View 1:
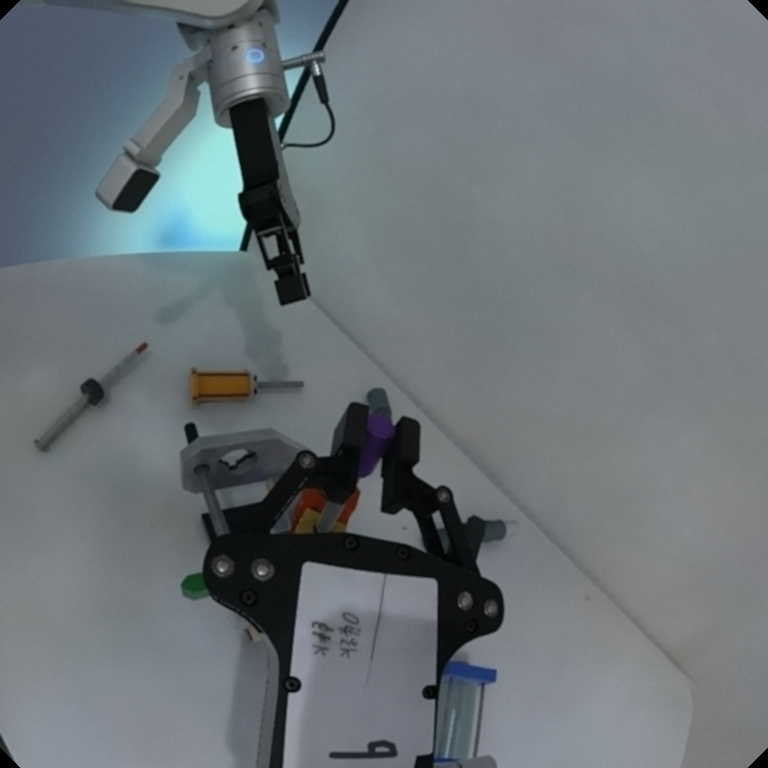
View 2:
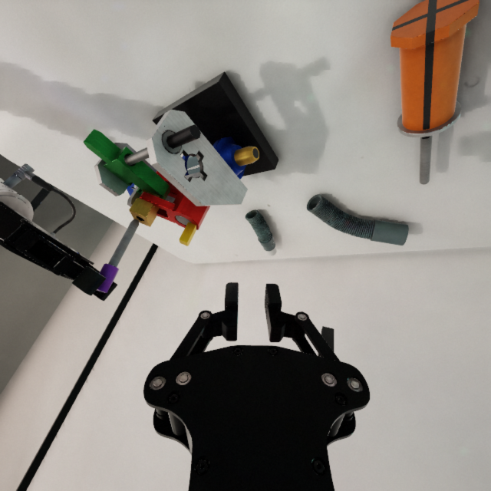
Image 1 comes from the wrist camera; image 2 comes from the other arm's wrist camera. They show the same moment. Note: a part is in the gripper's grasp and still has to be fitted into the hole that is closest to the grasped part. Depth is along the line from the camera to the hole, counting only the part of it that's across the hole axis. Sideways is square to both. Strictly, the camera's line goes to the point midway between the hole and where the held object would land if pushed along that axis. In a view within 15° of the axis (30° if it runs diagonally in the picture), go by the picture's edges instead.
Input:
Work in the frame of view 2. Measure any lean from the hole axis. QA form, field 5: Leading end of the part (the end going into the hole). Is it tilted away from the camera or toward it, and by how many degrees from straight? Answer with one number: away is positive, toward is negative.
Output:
2°

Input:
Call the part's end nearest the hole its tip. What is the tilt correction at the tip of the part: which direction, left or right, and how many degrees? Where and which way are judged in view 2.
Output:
Right, 3°

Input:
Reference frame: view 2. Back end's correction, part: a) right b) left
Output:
b

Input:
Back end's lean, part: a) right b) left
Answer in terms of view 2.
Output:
a

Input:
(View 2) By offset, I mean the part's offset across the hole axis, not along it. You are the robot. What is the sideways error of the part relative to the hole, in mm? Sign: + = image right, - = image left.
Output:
-2.0 mm

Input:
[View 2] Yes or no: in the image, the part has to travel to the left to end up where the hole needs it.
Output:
No
